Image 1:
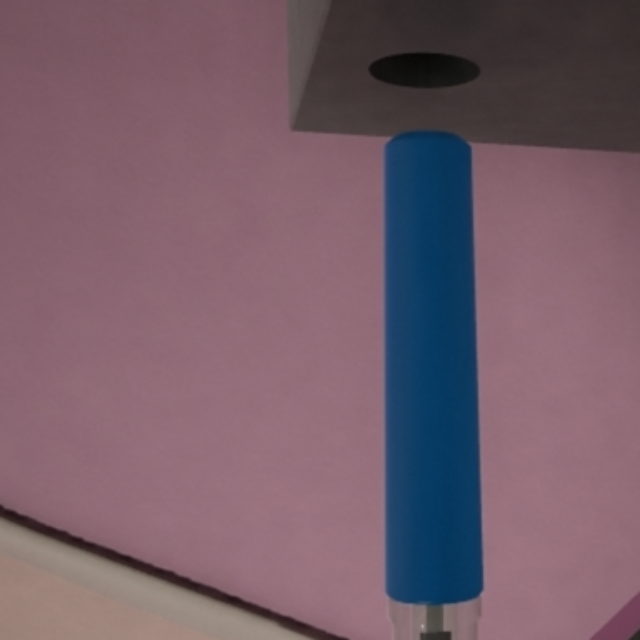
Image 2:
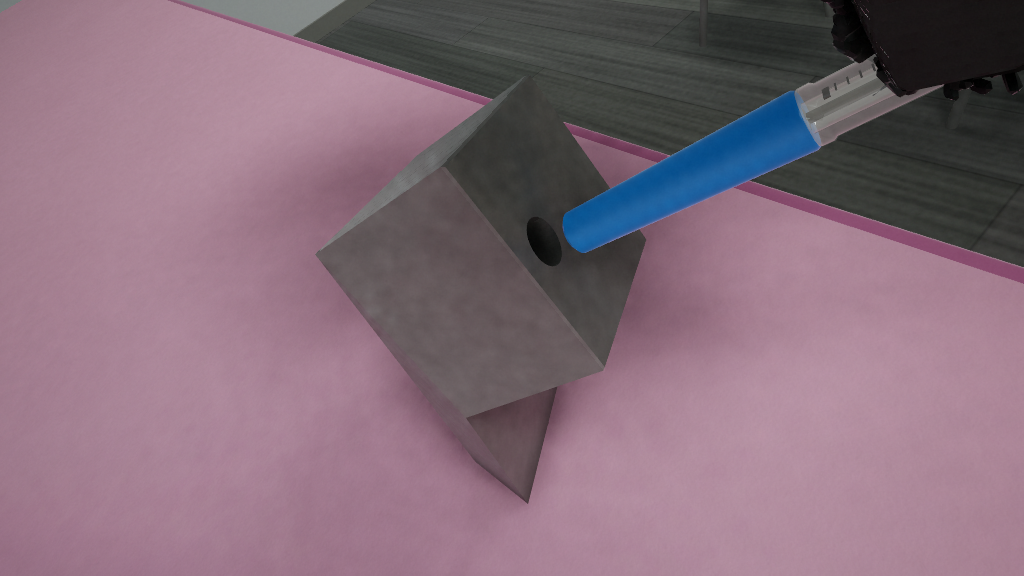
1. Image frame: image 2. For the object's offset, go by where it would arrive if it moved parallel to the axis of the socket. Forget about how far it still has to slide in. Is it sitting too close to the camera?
No
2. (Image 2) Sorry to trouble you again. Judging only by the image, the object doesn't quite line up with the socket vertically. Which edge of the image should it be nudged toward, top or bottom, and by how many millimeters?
Top, 1.2 mm
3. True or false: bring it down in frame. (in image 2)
False
